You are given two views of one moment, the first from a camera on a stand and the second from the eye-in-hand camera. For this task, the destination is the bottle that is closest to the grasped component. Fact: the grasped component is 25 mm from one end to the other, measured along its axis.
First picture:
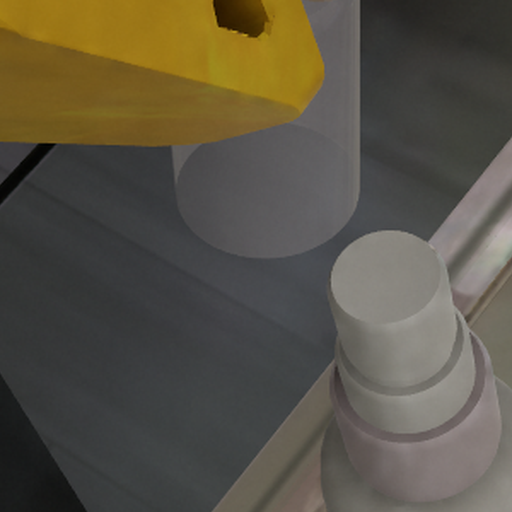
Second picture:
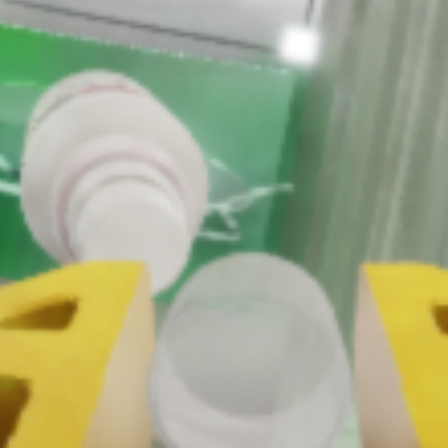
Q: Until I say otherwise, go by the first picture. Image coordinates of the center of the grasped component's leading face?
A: [267, 187]
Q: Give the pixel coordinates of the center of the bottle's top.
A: [385, 275]
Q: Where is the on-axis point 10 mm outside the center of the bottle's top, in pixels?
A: [374, 220]
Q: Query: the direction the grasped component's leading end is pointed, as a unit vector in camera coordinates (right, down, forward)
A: [0.03, 0.60, 0.80]
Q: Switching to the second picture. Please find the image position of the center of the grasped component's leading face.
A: [251, 335]
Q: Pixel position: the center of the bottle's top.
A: [135, 248]
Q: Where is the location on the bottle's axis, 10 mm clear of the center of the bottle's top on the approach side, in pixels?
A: [140, 265]
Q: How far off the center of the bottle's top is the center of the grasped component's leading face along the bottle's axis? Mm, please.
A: 25.9 mm
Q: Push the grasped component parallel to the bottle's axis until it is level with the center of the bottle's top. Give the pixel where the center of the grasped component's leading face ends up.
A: [218, 279]
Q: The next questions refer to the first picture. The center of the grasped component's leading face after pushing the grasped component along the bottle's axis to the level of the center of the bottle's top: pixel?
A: [312, 337]
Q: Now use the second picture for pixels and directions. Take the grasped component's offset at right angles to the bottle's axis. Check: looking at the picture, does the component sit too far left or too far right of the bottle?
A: Too far right
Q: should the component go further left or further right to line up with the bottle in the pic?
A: further left
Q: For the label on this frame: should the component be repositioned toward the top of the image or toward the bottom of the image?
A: Top
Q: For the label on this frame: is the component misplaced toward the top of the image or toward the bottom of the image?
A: Bottom
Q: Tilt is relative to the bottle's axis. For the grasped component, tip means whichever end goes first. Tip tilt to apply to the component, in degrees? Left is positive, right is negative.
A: +9°
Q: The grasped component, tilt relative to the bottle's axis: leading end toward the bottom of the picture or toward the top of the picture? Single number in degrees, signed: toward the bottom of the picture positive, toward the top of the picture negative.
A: 5
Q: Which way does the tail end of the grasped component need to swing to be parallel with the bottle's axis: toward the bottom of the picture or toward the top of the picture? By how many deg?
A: Down, 5 degrees
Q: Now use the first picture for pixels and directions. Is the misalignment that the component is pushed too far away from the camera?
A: No
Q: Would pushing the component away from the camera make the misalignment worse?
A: No
